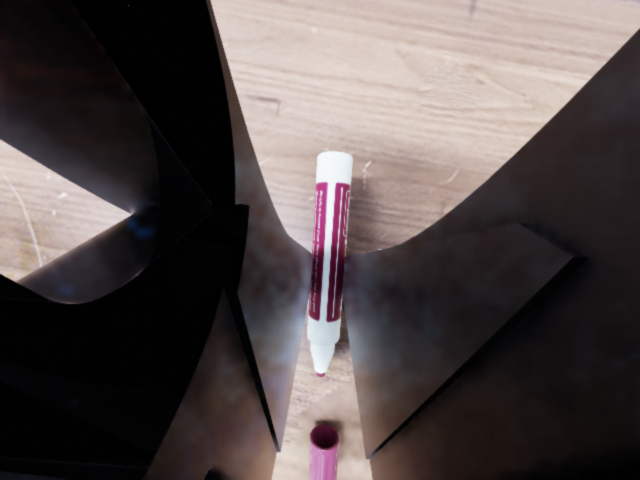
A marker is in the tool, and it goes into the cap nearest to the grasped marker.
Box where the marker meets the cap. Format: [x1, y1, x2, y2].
[250, 250, 480, 480]
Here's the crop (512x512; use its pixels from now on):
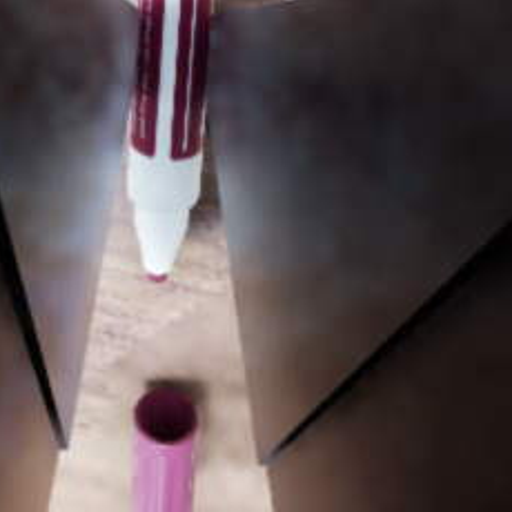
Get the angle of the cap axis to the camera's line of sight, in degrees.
50°
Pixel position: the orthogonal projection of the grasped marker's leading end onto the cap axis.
(173, 267)
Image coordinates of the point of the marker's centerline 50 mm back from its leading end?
(169, 87)
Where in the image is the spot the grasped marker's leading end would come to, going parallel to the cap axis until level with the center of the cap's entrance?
(148, 437)
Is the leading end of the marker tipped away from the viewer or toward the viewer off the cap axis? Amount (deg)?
away, 12°
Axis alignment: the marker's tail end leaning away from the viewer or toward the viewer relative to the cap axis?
toward
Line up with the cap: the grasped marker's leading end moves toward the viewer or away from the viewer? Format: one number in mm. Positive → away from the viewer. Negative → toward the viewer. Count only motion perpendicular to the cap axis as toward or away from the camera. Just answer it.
6.5
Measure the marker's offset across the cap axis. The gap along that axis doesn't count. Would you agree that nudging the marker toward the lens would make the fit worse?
Yes
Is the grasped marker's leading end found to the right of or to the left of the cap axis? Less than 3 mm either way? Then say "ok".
left
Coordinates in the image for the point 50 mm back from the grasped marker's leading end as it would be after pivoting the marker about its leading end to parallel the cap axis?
(168, 76)
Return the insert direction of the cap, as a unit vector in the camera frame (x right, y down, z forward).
[-0.06, 0.99, -0.08]
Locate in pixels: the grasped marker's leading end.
(156, 281)
